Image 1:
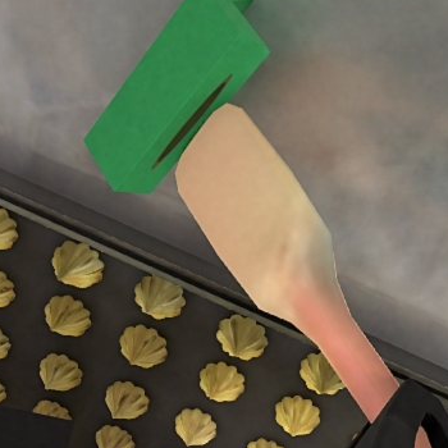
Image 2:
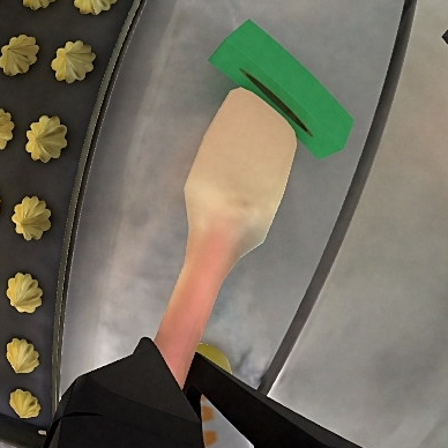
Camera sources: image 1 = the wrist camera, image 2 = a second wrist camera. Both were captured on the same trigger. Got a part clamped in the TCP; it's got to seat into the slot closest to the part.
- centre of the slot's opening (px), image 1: [189, 124]
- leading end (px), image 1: [197, 134]
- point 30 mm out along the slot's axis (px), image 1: [223, 174]
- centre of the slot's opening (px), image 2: [278, 102]
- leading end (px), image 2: [270, 106]
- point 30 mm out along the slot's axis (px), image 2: [258, 132]
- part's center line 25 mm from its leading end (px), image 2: [260, 131]
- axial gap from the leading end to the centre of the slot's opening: 3.9 mm
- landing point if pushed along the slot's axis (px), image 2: [272, 103]
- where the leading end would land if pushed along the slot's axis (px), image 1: [192, 128]
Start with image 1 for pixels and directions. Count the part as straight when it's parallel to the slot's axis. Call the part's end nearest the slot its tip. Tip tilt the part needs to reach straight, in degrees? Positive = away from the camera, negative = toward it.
-9.6°
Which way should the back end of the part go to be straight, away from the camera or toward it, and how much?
Away from the camera, 9.6 degrees.
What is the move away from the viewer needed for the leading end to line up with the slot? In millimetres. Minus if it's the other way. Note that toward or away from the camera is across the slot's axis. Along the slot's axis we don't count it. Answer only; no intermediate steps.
-4.0
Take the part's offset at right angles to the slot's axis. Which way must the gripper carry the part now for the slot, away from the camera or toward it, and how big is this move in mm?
Toward the camera, 4.0 mm.
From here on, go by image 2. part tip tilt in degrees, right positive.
-6.8
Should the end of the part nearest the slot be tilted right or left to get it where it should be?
right
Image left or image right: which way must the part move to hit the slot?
Image right
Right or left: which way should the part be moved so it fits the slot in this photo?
right
